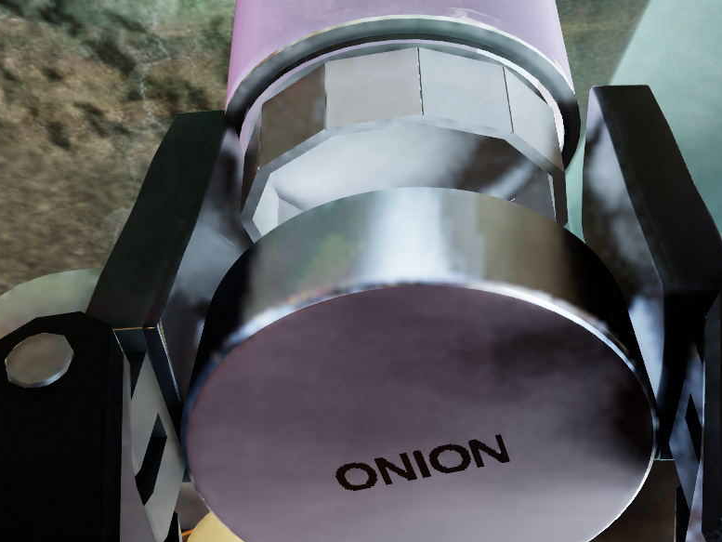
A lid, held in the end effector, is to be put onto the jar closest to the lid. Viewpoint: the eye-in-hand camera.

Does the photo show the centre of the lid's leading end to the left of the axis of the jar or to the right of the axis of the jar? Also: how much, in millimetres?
Right, 0.4 mm

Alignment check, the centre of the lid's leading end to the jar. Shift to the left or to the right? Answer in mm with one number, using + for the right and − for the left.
-0.4

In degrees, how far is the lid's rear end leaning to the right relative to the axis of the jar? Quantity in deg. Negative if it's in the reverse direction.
-1.2

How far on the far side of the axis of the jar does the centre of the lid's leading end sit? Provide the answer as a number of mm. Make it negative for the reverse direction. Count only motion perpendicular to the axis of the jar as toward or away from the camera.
-0.4

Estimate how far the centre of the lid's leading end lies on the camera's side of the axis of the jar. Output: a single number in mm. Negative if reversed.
0.4

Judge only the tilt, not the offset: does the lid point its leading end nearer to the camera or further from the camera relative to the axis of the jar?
Further
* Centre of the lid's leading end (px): (417, 357)
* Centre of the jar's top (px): (405, 220)
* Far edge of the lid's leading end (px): (422, 490)
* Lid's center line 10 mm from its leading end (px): (419, 437)
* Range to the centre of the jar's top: 10.2 cm
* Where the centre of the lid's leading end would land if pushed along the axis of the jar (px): (409, 218)
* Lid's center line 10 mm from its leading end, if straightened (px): (422, 455)
